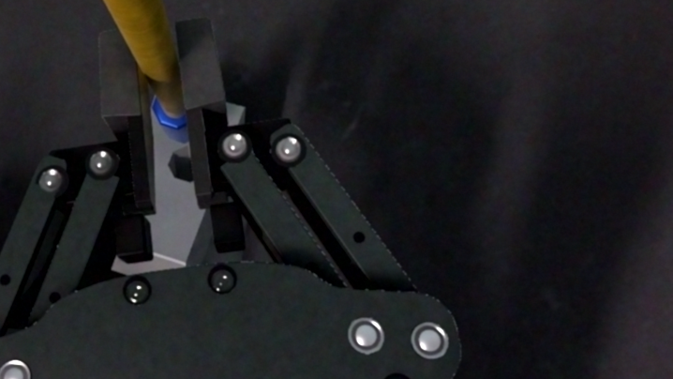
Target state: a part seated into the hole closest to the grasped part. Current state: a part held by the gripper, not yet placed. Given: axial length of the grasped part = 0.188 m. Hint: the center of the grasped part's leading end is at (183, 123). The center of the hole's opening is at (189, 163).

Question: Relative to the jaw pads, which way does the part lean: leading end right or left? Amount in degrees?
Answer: 0°

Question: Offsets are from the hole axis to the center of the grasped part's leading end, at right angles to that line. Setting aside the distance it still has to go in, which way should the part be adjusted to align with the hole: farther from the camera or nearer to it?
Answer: Nearer

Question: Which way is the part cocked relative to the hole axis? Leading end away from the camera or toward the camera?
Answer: Away

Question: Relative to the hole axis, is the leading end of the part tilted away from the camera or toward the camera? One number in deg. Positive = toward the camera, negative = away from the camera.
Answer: -25

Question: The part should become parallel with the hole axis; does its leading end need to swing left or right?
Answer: Left

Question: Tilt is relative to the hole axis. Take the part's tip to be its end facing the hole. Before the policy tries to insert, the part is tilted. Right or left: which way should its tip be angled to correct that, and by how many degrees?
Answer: Left, 2 degrees

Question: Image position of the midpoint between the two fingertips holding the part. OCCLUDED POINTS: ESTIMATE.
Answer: (159, 35)

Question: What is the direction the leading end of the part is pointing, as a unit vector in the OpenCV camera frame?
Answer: [0.03, 0.04, 1.00]

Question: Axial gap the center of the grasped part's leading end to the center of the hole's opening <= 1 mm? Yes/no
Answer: No

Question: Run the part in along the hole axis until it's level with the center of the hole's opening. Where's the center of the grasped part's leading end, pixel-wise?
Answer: (185, 145)
